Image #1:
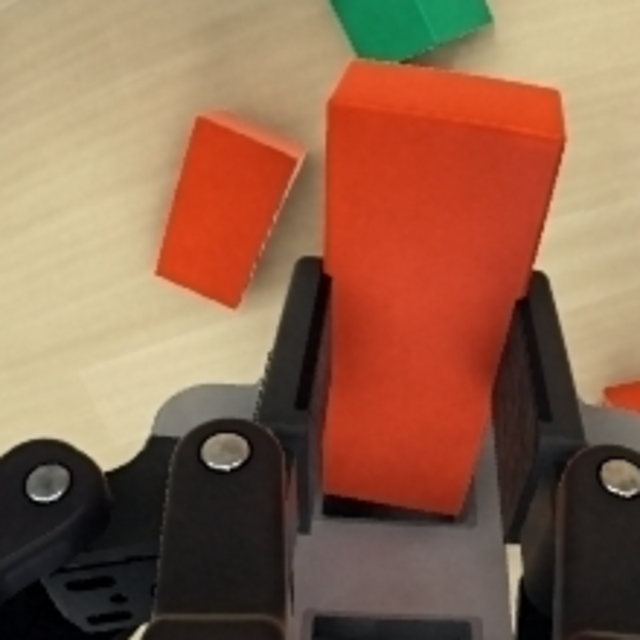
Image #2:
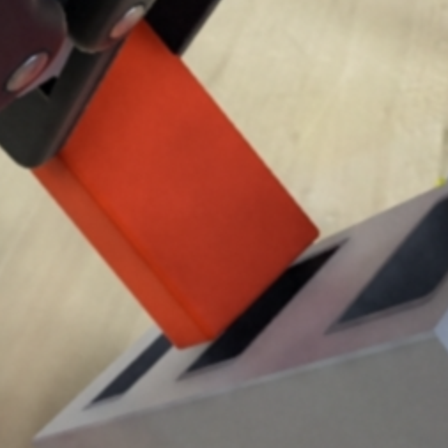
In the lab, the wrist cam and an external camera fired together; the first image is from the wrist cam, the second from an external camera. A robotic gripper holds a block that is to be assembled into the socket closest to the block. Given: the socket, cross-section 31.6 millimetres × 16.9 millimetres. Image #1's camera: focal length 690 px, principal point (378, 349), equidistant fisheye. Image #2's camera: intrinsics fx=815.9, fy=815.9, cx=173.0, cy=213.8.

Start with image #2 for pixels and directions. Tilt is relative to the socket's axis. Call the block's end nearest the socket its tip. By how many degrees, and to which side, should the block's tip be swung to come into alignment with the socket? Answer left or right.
2 degrees, left
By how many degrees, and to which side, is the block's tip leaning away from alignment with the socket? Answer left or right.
2 degrees, right
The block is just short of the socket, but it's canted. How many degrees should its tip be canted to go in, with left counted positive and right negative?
+2°
